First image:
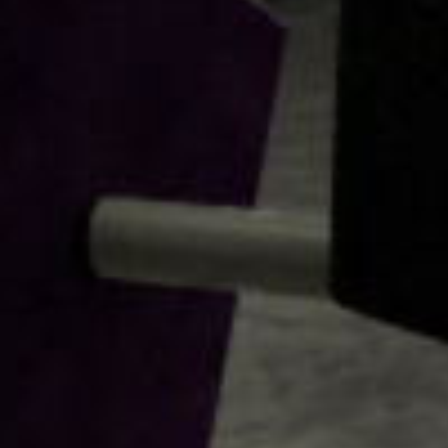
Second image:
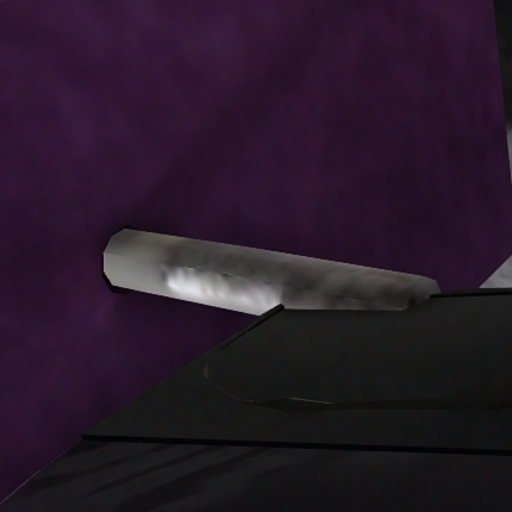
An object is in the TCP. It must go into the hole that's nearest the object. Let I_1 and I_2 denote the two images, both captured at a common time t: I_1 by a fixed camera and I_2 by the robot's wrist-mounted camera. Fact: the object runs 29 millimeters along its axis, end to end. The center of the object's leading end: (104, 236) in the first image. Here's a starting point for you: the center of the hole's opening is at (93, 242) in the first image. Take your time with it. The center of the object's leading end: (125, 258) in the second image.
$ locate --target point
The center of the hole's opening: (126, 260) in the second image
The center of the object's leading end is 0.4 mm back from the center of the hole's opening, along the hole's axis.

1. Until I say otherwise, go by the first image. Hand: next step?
Swing the object's rear end 3° down in the image and 3° closer to the camera, pivoting on its leading end. Shift the object 0.1 cm closer to the camera. Then slide it straight in.
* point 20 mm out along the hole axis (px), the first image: (407, 285)
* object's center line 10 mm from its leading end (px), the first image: (261, 249)
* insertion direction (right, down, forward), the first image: [-0.89, -0.20, 0.41]
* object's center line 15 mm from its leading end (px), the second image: (260, 284)
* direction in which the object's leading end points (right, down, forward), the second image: [-0.70, -0.07, 0.71]
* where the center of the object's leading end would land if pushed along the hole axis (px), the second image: (121, 257)
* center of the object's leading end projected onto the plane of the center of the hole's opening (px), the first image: (98, 236)
